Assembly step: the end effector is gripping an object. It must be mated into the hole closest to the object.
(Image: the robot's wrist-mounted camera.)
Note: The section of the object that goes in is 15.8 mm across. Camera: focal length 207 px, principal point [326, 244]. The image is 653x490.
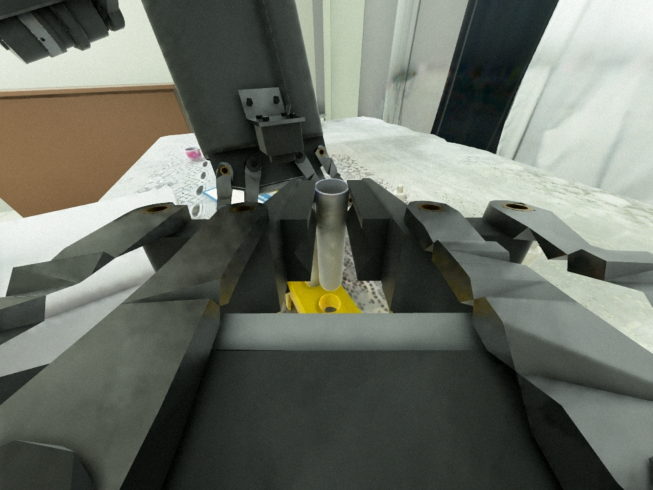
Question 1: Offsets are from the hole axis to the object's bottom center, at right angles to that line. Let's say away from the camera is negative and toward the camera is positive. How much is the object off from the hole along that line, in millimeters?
-2.0 mm
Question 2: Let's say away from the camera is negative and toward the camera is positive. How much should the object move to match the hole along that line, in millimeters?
+2.0 mm
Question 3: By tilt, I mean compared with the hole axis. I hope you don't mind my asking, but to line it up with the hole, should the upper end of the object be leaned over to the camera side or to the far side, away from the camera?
Far side
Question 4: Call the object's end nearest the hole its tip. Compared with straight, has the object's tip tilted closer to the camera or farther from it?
Farther from the camera.
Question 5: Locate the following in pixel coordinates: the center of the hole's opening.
[329, 302]
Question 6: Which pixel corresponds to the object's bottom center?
[330, 284]
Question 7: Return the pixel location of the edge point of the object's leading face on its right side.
[339, 284]
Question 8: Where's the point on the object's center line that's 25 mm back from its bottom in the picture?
[330, 260]
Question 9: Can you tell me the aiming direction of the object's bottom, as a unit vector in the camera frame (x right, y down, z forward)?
[0.00, 0.74, 0.67]
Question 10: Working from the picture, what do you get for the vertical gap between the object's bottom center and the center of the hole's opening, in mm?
19.7
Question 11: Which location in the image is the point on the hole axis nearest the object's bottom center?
[329, 286]
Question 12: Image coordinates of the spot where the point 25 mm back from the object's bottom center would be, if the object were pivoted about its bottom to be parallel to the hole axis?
[330, 259]
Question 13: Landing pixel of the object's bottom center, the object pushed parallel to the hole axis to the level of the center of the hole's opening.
[330, 300]
